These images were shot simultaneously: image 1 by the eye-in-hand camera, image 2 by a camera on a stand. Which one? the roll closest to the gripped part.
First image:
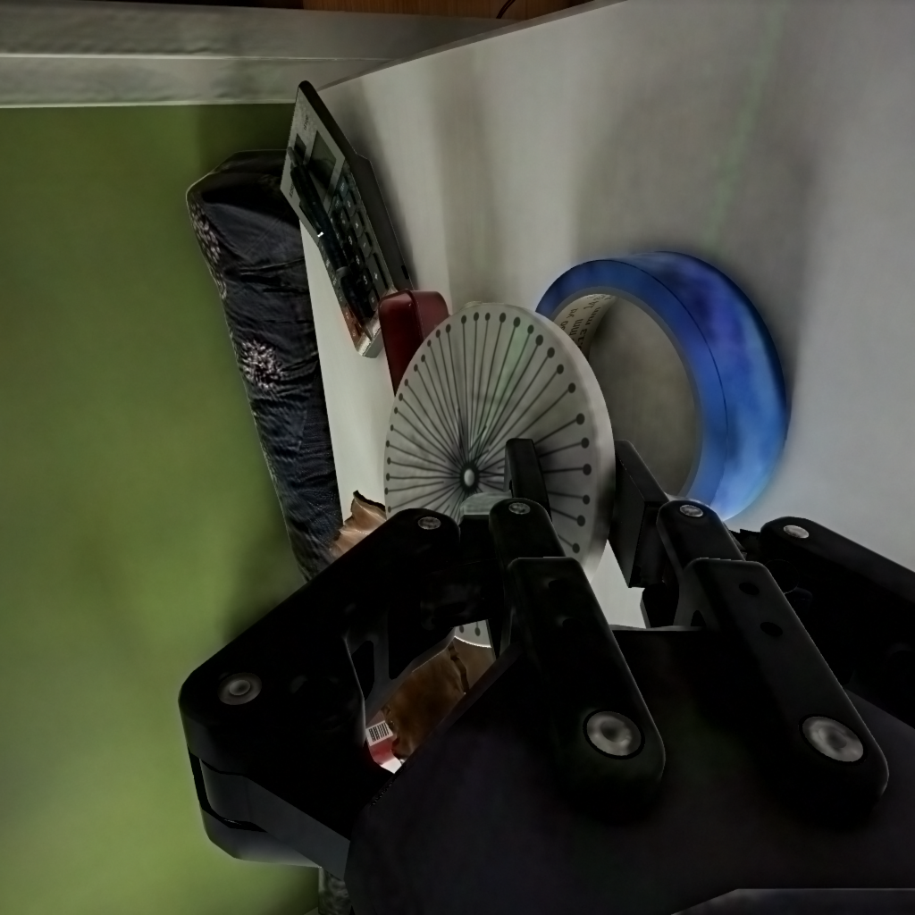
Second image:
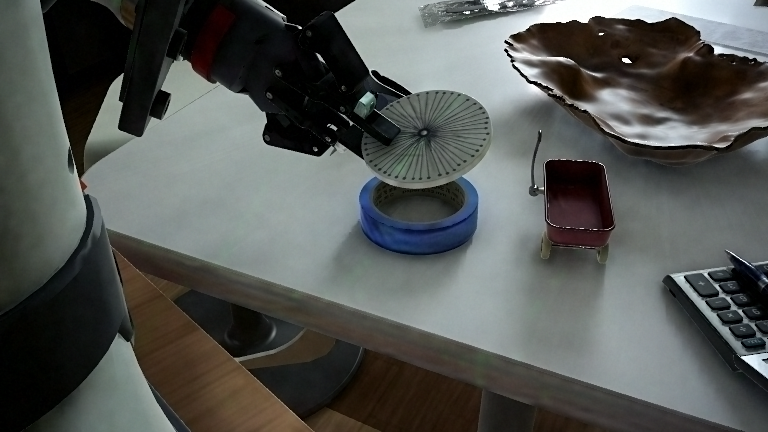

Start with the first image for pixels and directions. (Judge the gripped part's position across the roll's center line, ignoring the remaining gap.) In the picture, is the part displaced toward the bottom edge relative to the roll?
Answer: Yes

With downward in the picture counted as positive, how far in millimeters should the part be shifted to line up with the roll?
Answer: -9 mm

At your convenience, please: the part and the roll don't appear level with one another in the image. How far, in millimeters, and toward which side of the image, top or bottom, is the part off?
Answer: Toward the bottom, 9 mm

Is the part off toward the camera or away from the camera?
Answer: away from the camera

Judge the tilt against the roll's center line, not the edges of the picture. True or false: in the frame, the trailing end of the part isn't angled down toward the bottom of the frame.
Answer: True

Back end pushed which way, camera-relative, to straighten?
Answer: Away from the camera.
